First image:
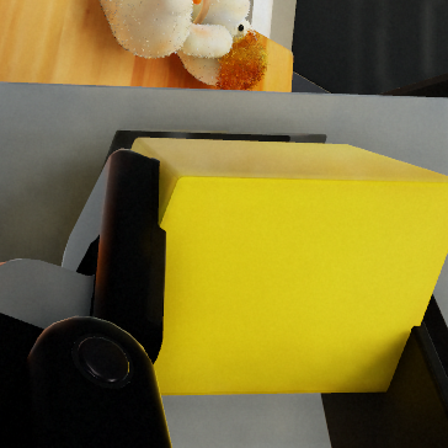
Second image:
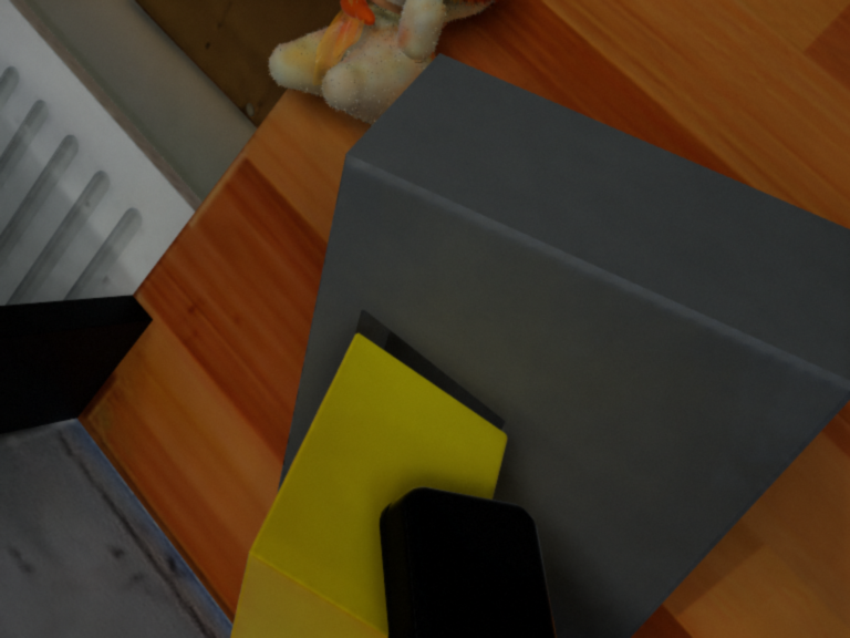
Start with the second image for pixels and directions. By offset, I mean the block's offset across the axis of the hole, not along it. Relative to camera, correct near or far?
Far

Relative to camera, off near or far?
Near

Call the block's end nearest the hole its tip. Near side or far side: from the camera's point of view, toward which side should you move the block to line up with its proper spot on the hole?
Far side

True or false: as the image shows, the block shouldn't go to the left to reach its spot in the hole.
False

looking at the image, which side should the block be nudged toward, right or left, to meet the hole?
left

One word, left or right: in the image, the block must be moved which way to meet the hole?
left

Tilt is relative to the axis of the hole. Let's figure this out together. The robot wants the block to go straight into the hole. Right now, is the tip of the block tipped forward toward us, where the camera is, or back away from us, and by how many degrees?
Back away from us, 3 degrees.

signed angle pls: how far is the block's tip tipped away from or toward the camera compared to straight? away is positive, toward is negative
+3°

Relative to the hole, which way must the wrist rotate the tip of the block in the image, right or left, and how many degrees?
Right, 7 degrees

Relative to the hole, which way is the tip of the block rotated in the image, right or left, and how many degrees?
Left, 7 degrees

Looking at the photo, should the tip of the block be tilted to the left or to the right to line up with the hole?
To the right.
